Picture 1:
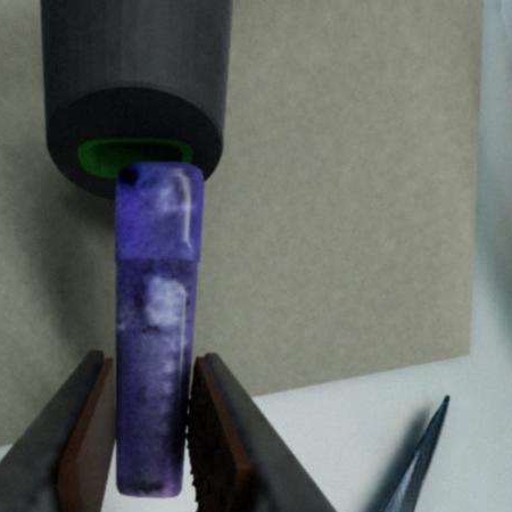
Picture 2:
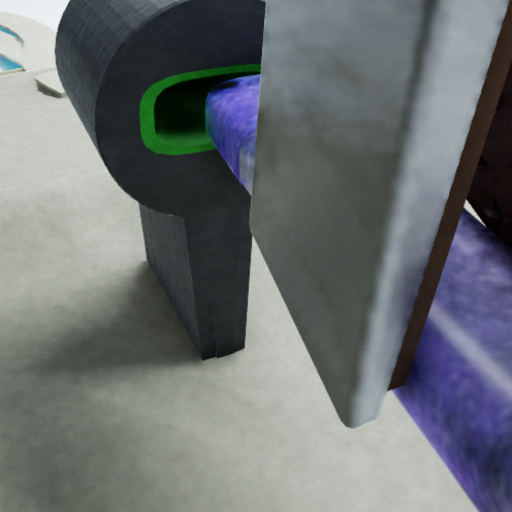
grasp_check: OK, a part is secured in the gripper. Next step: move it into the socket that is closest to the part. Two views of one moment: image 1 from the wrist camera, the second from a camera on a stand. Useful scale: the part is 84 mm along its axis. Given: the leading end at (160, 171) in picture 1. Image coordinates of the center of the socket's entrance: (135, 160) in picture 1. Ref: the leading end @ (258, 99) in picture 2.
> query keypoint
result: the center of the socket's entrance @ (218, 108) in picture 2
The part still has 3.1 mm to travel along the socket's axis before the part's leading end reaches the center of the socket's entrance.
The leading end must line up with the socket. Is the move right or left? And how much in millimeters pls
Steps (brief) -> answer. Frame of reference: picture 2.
Leading end at (258, 99), socket at (218, 108)
Gap along the axis ≈ 3.1 mm
Pushed straight in, it lands at (251, 94)
Its miss has a component of 34.1 px right
Scale that way ≈ 5.65 px/mm
Offset = 34.1 / 5.65 = 6.0 mm
Answer: left, 6.0 mm
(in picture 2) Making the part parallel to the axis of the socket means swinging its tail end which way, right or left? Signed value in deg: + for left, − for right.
0
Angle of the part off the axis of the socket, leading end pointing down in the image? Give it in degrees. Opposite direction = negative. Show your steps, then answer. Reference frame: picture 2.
Leading end at (258, 99)
50 mm back along its center line: (412, 268)
If it were straight, that would be at (417, 233)
The difference has a component of 35.0 px down in the image
At about 7.63 px/mm, that's 35.0 / 7.63 = 4.6 mm
Its tail end leans asin(4.6 / 50) = 5° that way, so its leading end points up in the image
Answer: -5
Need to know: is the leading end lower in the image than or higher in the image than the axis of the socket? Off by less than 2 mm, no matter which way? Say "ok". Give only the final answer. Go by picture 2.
ok
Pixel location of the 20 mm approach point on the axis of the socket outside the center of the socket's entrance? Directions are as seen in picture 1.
(133, 254)
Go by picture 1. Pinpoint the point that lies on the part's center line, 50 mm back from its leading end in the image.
(152, 385)
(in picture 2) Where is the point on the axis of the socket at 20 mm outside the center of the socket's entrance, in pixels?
(262, 151)
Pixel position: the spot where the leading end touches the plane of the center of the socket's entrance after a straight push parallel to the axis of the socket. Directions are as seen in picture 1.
(160, 155)
